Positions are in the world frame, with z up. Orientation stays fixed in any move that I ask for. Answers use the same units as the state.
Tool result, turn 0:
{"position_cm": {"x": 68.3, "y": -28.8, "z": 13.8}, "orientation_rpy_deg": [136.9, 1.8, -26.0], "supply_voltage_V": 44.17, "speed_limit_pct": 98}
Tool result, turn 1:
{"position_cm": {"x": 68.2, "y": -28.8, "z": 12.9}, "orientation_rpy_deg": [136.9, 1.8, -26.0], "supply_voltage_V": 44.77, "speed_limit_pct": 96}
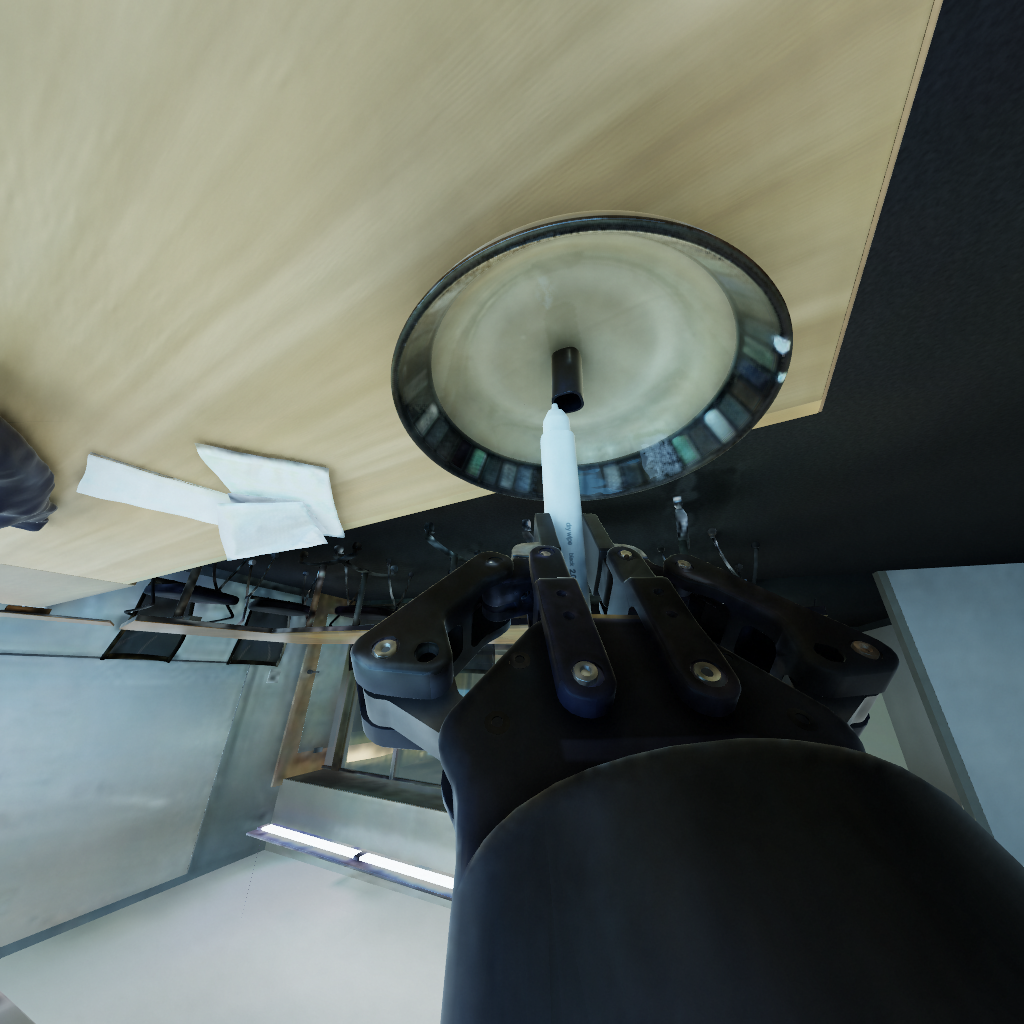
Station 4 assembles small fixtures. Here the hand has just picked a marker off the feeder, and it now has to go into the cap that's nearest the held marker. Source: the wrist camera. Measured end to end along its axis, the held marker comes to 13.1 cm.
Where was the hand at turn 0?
{"x": 68.3, "y": -28.8, "z": 13.8}
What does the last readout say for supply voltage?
44.77 V
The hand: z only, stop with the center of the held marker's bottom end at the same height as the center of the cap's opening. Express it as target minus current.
{"x": 0.0, "y": 0.0, "z": -0.3}
